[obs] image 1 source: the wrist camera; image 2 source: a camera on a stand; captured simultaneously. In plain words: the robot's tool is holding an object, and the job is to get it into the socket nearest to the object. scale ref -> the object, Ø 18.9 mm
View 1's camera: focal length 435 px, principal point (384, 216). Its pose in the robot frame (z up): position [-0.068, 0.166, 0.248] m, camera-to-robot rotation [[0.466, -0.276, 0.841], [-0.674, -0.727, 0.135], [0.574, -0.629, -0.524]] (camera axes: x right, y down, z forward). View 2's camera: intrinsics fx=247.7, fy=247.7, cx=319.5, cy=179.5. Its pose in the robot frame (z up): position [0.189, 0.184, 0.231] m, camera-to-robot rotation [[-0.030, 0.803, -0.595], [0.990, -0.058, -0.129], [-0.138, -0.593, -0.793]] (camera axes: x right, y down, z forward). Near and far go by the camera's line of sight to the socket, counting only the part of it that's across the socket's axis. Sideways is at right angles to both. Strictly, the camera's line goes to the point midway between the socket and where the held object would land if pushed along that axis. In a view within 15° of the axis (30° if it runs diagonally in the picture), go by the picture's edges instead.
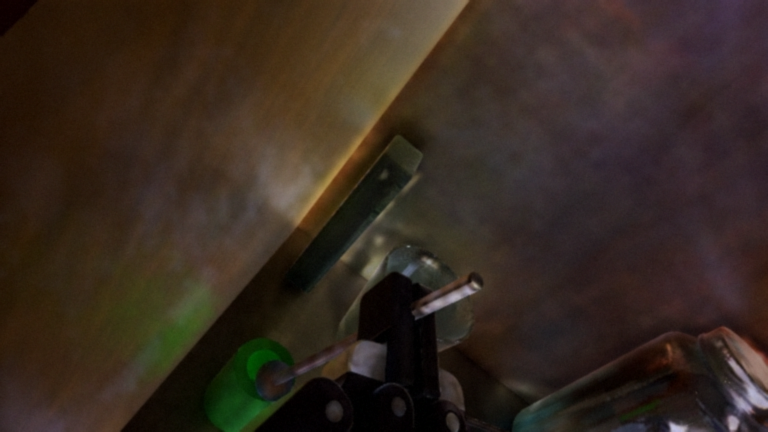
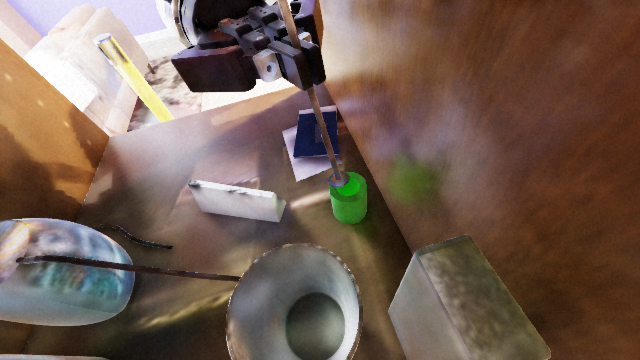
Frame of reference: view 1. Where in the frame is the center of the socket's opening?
(266, 368)
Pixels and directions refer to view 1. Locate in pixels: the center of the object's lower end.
(273, 380)
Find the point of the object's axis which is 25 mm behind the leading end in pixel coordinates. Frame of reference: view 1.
(296, 369)
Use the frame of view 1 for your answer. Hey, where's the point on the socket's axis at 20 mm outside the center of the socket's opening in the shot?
(284, 349)
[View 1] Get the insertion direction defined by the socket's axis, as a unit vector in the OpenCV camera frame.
[-0.57, 0.63, 0.52]
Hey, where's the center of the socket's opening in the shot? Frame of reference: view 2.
(347, 186)
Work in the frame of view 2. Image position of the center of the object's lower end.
(339, 180)
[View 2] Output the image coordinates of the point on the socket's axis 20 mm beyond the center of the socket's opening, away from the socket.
(346, 172)
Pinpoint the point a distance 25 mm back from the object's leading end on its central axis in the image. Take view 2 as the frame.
(332, 157)
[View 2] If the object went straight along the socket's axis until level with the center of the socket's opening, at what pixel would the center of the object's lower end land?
(339, 182)
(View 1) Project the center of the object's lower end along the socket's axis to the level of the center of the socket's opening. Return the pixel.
(269, 384)
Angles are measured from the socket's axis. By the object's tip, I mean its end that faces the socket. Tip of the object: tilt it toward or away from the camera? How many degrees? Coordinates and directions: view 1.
Toward, 10.9°
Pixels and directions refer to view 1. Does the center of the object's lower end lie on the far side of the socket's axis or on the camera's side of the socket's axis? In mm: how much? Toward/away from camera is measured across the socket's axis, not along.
4.6 mm to the camera's side
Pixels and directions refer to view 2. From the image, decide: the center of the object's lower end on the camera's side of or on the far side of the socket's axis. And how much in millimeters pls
4.5 mm to the far side
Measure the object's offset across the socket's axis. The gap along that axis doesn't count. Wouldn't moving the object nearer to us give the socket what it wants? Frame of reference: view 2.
Yes
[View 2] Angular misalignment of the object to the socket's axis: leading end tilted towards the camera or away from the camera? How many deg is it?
10.8 degrees towards
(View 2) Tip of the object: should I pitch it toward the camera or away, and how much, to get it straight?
Away, 10.8°
